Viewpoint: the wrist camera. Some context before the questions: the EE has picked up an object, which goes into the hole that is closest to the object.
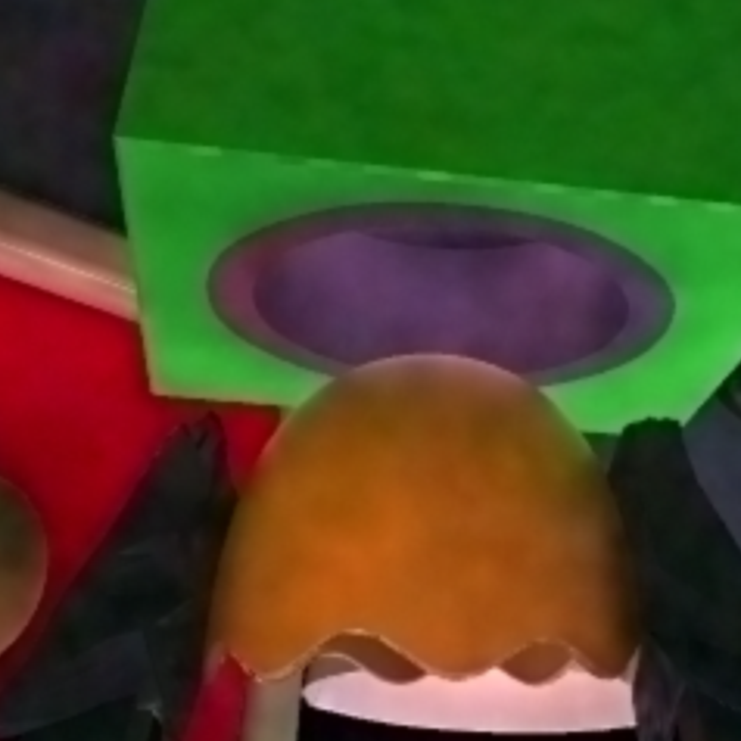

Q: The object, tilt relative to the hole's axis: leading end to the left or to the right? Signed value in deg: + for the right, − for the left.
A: -1

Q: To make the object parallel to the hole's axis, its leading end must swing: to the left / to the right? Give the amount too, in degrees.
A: right, 1°

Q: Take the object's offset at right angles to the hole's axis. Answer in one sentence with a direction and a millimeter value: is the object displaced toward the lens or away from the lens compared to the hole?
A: It is displaced 2.8 mm toward the lens.

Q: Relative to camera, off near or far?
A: Near

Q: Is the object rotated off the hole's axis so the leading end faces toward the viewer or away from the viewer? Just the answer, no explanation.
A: toward

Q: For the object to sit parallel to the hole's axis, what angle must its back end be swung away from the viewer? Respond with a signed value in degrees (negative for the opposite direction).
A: -7
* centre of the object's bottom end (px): (433, 360)
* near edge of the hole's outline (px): (446, 226)
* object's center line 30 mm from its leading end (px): (421, 671)
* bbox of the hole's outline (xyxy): [252, 225, 629, 378]
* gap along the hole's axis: 6.8 mm
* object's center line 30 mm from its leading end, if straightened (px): (413, 667)
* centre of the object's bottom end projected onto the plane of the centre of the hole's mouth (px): (437, 301)
